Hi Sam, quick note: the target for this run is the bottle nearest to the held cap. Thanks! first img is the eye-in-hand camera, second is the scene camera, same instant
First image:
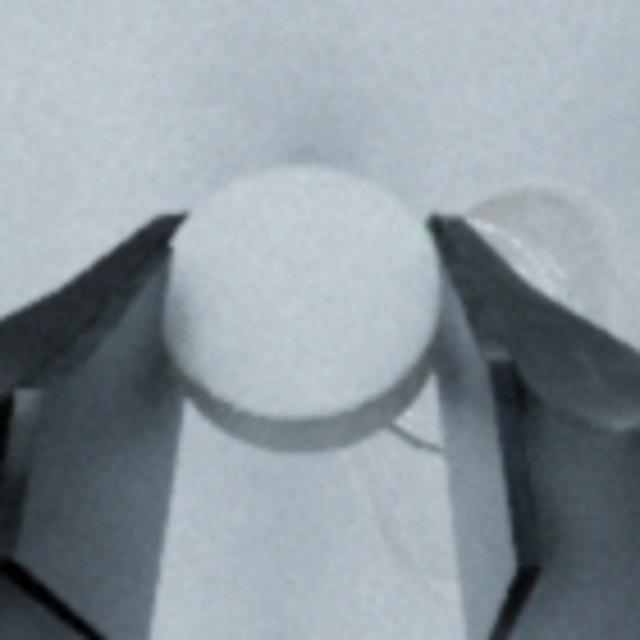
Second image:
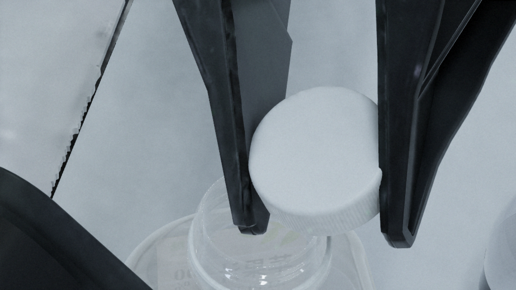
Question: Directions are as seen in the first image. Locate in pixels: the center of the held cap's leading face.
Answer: [304, 322]
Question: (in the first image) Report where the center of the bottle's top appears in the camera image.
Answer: [451, 320]
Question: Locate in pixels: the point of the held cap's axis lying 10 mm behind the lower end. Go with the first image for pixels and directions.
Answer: [300, 289]
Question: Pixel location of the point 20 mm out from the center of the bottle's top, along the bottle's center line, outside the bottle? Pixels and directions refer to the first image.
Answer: [425, 287]
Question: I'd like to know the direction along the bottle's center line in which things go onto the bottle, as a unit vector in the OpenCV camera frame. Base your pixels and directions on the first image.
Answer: [0.28, 0.31, 0.91]
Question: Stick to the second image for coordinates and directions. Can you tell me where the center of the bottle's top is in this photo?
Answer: [260, 215]
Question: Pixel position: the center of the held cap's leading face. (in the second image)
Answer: [329, 170]
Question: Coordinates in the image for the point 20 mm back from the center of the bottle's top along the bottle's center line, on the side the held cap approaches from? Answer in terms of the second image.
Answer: [262, 171]
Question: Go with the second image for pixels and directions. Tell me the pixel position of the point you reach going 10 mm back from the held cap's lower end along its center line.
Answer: [320, 152]
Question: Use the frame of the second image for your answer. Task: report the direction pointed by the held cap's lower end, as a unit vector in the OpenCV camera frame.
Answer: [0.29, 0.48, 0.83]
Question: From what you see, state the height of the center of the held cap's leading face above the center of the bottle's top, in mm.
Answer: 21.3 mm
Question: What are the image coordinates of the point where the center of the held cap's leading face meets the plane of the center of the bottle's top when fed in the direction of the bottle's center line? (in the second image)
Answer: [325, 217]
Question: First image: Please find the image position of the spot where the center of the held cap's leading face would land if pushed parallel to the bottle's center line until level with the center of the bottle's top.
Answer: [347, 352]
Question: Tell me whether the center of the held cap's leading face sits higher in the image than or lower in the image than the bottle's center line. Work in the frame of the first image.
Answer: Lower
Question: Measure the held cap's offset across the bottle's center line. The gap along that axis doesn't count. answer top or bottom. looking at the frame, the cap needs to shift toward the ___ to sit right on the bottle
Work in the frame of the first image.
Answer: top
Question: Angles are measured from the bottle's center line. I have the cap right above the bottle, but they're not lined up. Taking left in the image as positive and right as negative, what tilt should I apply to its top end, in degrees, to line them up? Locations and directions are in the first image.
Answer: 15°
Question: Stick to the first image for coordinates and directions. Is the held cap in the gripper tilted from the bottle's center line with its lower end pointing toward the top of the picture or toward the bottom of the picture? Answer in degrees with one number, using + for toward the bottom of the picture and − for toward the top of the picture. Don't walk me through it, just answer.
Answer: +12
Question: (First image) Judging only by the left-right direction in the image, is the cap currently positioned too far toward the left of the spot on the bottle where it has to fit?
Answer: Yes
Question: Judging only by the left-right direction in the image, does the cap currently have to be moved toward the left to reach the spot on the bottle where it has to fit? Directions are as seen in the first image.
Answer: No
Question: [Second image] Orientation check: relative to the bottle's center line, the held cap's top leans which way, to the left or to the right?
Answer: Left
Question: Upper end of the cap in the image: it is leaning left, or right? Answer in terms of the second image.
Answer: left
